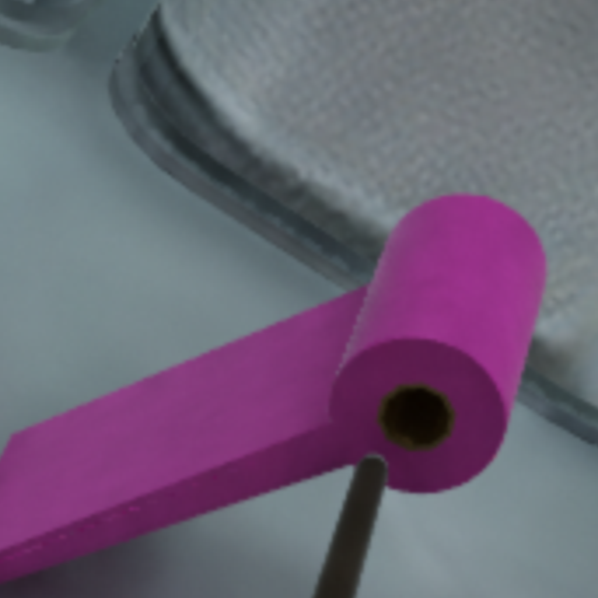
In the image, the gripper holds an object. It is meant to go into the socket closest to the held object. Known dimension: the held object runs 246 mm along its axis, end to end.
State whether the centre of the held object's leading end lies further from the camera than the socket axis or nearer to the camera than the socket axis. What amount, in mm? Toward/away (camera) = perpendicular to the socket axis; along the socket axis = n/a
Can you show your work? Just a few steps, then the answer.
Leading end at (373, 464), socket at (416, 417)
Gap along the axis ≈ 2.5 mm
Pushed straight in, it lands at (377, 454)
Its miss has a component of 46.6 px further from the camera
Scale that way ≈ 7.27 px/mm
Offset = 46.6 / 7.27 = 6.4 mm
Answer: Further, 6.4 mm

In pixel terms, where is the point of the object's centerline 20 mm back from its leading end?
(347, 552)

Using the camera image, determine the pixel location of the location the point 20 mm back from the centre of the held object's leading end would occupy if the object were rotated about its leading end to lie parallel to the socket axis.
(343, 553)

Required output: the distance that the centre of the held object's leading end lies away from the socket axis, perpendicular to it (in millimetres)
7.1 mm

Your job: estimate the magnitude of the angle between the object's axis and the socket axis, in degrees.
1°
